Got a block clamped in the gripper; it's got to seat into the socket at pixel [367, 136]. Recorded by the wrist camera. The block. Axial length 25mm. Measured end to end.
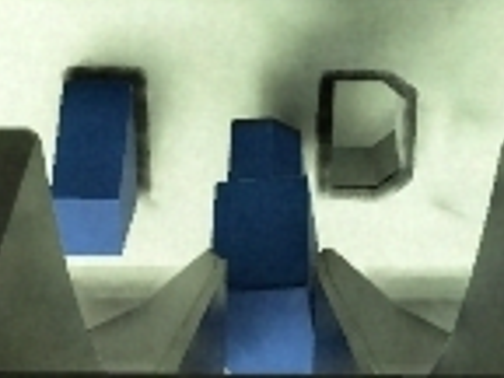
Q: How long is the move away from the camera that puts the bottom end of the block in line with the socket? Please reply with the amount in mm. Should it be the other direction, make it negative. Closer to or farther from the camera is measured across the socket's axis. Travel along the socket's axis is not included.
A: 1

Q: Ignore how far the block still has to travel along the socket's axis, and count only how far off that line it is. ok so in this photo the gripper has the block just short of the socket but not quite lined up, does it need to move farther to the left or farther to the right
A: farther to the right

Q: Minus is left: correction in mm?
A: 14 mm

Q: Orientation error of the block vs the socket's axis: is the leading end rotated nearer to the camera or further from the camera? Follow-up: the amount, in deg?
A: nearer, 10°

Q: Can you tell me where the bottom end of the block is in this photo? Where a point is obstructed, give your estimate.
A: (272, 161)

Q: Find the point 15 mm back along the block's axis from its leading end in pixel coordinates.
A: (270, 262)

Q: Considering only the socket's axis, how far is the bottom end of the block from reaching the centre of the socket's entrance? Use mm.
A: 5 mm

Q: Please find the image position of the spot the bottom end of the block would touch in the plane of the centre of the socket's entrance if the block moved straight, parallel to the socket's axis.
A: (272, 137)

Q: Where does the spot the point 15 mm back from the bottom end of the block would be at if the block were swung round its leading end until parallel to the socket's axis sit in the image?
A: (272, 248)
